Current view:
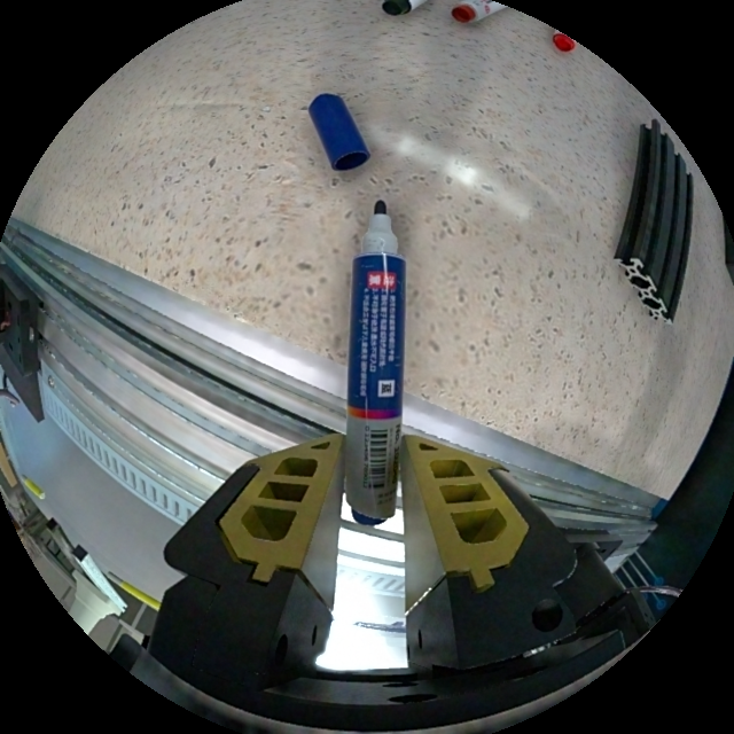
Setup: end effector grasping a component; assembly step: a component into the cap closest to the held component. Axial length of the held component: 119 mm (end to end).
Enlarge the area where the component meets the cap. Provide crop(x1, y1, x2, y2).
crop(290, 110, 460, 280)
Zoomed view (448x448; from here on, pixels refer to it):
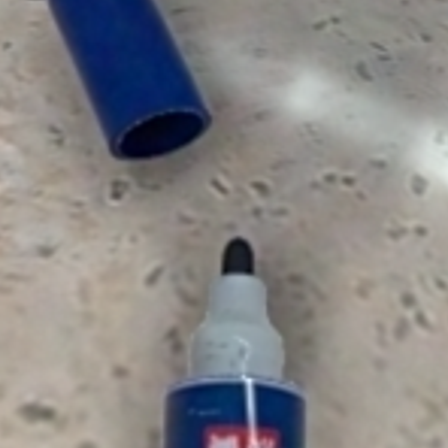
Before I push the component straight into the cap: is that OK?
Not yet. Swing the component's back end 19.3 deg to the right and 14.1 deg away from the viewer, pivoting on its leading end. Move the component 4.3 mm to the left. Then guide it straight in.
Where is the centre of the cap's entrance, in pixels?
x=161, y=135
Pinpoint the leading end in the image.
x=238, y=237
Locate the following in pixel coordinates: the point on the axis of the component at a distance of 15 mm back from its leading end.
x=236, y=333
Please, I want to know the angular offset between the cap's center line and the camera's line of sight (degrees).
62.4
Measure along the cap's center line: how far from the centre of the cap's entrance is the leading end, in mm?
19.6 mm
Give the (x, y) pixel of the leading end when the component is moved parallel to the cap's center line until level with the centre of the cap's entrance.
x=190, y=125
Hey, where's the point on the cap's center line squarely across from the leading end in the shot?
x=208, y=247
